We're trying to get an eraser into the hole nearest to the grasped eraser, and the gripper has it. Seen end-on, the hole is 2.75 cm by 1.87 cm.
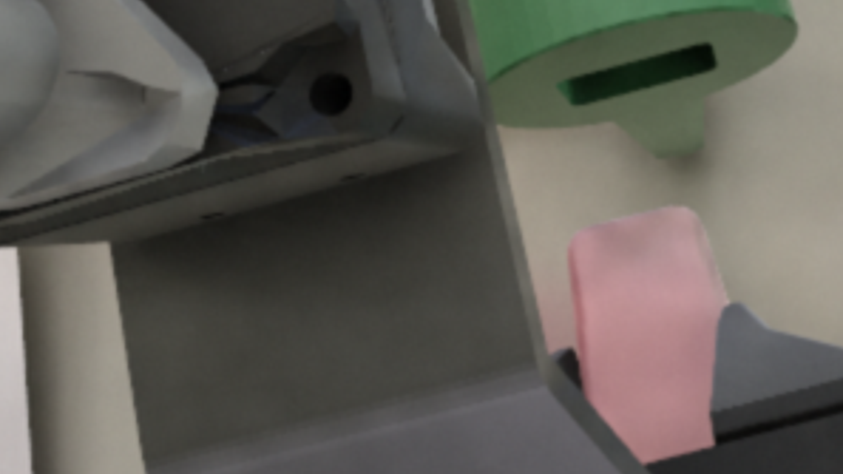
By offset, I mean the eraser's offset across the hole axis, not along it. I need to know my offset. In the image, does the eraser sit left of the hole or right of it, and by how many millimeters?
Left of it, 6.9 mm
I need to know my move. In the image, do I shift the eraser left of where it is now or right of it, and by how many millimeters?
Right of it, 6.9 mm
